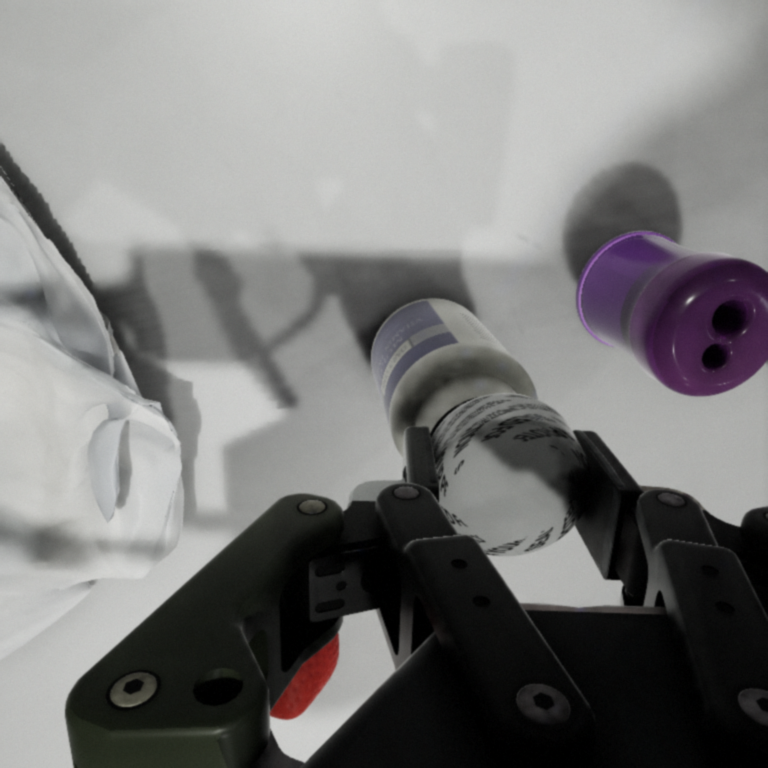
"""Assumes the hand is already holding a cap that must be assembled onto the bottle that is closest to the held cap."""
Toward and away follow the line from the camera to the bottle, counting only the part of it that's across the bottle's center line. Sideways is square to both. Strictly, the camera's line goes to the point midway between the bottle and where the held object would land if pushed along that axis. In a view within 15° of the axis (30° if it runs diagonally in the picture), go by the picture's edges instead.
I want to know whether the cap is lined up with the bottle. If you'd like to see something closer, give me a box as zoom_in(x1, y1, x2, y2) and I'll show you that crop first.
zoom_in(400, 310, 640, 550)
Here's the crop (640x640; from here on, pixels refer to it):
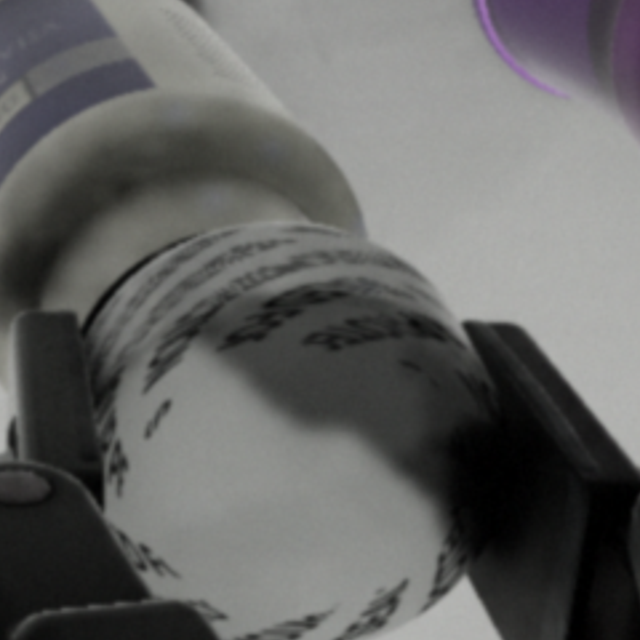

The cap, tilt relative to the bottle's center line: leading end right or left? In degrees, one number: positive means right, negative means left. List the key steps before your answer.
Leading end at x=265, y=395
10 mm back along its center line: x=282, y=448
If it were straight, that would be at x=296, y=446
The difference has a component of 13.9 px left
At about 10.67 px/mm, that's 13.9 / 10.67 = 1.3 mm
Its back end leans asin(1.3 / 10) = 7° that way, so its leading end points right
Answer: +7
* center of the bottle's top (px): x=225, y=377
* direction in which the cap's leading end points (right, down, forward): [0.01, -0.40, 0.92]
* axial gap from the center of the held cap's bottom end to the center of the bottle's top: 6.5 mm
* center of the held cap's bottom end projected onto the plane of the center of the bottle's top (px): x=247, y=364
